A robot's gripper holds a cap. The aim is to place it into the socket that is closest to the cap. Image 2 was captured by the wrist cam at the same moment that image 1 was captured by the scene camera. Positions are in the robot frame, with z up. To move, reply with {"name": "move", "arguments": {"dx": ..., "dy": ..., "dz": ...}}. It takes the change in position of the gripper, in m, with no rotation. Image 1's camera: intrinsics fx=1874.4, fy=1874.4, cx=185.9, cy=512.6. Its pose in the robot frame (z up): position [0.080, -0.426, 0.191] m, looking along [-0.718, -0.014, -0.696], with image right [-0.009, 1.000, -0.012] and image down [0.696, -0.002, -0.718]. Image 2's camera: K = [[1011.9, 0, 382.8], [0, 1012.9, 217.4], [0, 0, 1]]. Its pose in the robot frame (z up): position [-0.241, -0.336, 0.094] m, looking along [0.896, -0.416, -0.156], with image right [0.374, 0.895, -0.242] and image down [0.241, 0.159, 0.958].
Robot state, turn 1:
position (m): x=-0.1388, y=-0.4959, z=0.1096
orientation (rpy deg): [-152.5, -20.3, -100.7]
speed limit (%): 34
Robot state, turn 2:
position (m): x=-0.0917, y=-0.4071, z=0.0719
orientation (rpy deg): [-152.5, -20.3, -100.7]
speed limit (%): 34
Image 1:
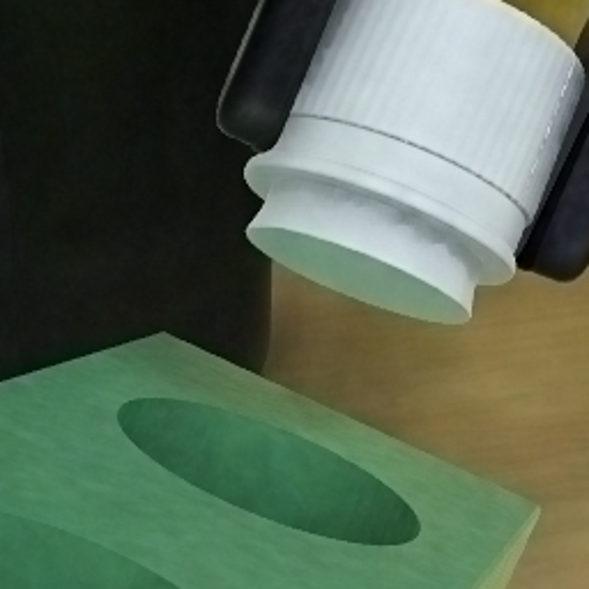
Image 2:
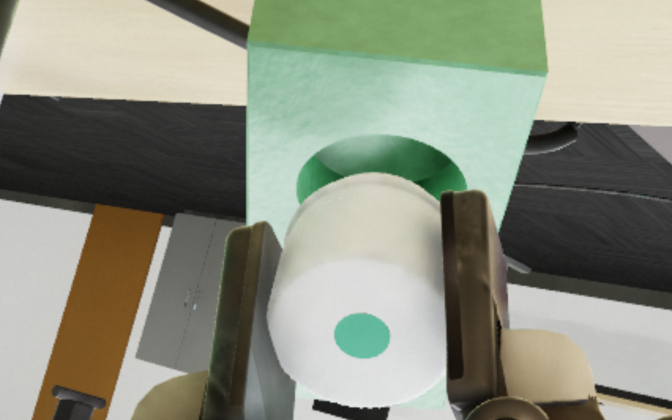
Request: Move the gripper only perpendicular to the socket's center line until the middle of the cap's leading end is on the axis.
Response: {"name": "move", "arguments": {"dx": 0.0100, "dy": -0.0024, "dz": 0.0057}}

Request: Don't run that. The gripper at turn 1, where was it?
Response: x=-0.1388, y=-0.4959, z=0.1096
